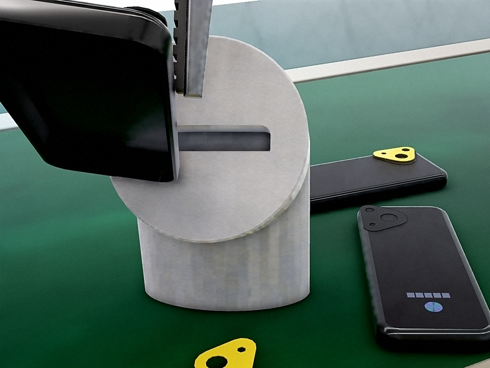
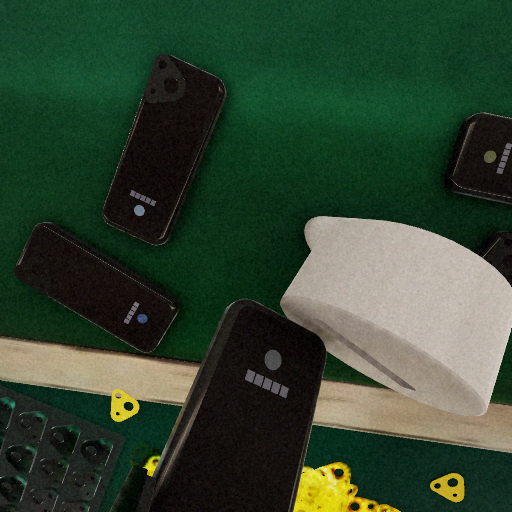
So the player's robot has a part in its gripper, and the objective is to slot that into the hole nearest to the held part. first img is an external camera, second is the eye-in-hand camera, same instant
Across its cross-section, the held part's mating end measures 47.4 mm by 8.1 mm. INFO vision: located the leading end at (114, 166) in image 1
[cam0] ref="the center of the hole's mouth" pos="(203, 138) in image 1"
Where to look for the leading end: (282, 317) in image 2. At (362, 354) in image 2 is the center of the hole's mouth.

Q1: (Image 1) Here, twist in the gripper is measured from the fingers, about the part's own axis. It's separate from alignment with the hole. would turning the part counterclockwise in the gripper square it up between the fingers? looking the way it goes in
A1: yes
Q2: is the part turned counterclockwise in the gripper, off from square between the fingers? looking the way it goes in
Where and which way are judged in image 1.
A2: no
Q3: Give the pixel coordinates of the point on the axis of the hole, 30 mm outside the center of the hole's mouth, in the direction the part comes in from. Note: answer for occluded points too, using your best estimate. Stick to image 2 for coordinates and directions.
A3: (327, 428)
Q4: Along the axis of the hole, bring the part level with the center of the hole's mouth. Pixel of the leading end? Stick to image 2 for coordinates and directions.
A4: (288, 308)
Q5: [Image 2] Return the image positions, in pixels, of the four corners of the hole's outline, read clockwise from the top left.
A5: (308, 318), (318, 318), (420, 392), (402, 386)
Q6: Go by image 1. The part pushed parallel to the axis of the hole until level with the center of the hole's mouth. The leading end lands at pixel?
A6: (118, 167)
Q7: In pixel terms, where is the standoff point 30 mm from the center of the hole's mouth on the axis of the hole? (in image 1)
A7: (188, 127)
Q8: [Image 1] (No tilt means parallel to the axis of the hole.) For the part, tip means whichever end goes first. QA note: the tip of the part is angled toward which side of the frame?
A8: Left
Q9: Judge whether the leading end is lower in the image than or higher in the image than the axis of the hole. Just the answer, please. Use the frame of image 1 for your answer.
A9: lower
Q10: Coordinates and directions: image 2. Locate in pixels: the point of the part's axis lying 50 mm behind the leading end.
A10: (239, 454)
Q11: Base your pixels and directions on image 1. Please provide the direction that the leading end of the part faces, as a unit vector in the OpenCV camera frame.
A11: [-0.08, 0.25, 0.96]
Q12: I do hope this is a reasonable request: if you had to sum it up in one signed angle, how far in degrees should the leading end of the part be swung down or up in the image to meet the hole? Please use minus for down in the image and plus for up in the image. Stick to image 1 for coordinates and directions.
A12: +12°
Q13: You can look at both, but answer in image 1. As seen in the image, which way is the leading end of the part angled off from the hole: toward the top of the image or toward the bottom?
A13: bottom
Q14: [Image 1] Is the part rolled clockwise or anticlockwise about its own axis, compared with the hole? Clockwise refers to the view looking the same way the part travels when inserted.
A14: clockwise
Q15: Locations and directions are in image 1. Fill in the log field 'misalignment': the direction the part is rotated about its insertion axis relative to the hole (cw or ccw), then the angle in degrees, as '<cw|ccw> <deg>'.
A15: cw 6
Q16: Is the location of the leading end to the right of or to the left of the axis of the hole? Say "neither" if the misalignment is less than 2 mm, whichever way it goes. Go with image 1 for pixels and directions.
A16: left
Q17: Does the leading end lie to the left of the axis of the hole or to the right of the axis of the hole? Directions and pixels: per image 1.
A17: left
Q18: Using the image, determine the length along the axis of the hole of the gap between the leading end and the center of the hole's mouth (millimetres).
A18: 4.7 mm
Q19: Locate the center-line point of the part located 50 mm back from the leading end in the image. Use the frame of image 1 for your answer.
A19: (96, 119)
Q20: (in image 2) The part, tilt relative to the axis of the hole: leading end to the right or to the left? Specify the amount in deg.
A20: left, 14°
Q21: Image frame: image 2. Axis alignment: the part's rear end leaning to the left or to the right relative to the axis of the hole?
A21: right
